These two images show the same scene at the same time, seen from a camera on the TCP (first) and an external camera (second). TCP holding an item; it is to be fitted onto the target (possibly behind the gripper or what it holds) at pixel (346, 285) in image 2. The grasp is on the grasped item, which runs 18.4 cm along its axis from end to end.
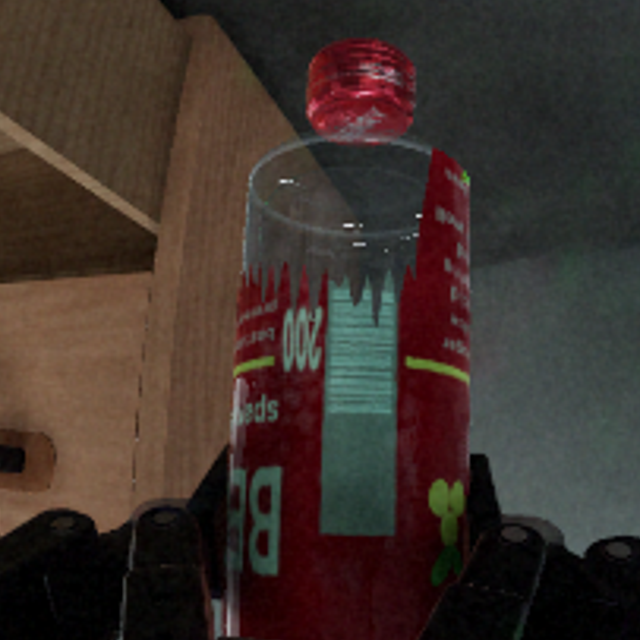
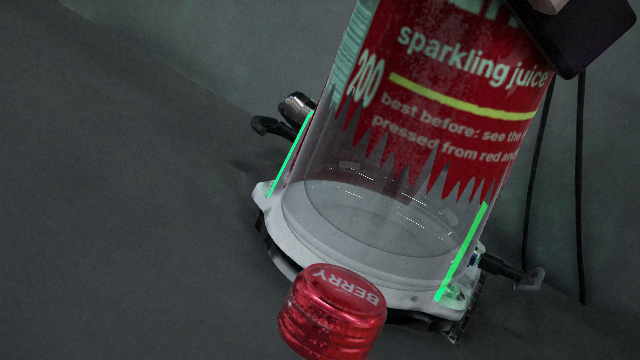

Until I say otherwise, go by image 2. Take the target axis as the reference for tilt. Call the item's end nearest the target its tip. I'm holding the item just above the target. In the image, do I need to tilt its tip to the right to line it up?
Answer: No
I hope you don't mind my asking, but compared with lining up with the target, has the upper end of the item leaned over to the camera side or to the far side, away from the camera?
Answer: Camera side
